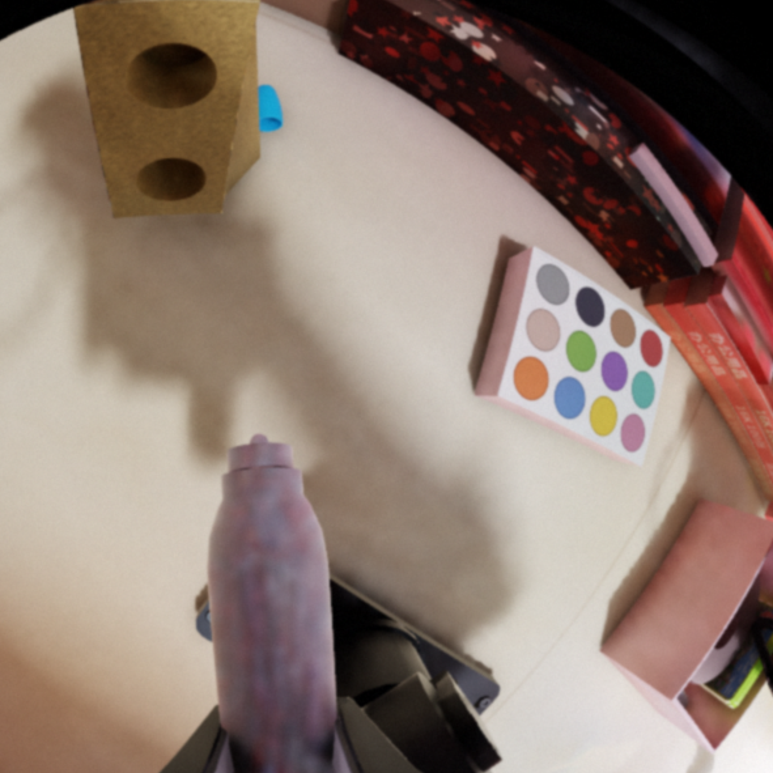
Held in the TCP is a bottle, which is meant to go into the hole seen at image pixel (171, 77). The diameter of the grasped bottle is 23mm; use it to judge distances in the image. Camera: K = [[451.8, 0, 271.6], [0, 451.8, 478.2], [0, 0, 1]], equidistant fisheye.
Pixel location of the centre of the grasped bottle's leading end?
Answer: (258, 433)

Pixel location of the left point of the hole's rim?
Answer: (125, 81)

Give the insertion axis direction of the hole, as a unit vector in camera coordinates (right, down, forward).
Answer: [-0.08, -1.00, 0.04]

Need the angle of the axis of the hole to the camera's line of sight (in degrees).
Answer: 36.4°

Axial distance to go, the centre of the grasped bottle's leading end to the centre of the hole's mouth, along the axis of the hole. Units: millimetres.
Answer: 111.7 mm

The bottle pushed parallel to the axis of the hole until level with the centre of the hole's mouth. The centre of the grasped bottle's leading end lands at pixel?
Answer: (233, 66)

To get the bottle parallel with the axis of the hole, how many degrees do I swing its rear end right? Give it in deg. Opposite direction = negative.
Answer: 1.0

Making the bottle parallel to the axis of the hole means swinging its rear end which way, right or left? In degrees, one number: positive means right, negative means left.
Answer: 1.0

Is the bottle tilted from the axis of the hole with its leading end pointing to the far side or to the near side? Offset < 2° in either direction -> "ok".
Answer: Far side

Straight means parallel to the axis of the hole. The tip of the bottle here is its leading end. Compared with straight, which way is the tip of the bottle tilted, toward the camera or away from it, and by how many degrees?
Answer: Away from the camera, 5.1°

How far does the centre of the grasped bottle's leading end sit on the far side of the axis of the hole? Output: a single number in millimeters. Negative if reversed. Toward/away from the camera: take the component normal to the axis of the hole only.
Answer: -4.0

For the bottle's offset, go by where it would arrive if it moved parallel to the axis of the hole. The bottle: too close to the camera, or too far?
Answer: Too close
